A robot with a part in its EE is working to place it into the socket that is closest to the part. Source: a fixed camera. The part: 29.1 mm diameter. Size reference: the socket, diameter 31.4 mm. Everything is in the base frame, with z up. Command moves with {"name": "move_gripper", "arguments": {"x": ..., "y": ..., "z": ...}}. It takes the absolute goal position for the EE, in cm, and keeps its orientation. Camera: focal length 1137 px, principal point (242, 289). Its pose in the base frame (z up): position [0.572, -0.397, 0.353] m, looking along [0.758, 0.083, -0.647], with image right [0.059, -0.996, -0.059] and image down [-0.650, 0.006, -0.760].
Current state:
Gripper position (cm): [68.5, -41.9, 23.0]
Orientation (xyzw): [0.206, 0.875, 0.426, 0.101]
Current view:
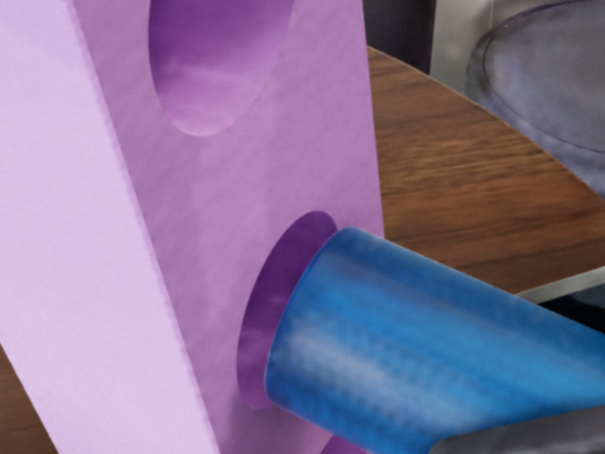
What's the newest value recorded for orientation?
[0.206, 0.875, 0.426, 0.101]

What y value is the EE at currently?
-41.9

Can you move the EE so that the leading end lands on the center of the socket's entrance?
{"name": "move_gripper", "arguments": {"x": 68.6, "y": -41.6, "z": 23.0}}
